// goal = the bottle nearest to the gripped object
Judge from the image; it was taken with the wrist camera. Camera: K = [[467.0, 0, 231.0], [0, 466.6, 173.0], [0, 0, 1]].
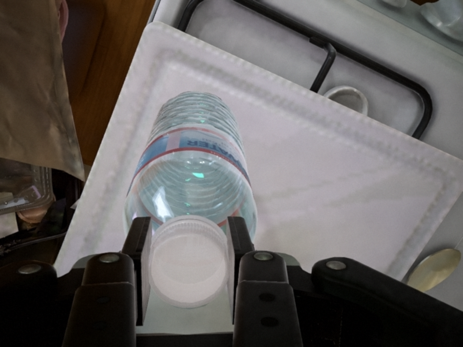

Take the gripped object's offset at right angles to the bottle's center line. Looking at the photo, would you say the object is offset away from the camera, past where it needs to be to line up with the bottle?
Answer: No

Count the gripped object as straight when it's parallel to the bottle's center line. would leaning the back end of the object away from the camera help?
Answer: yes
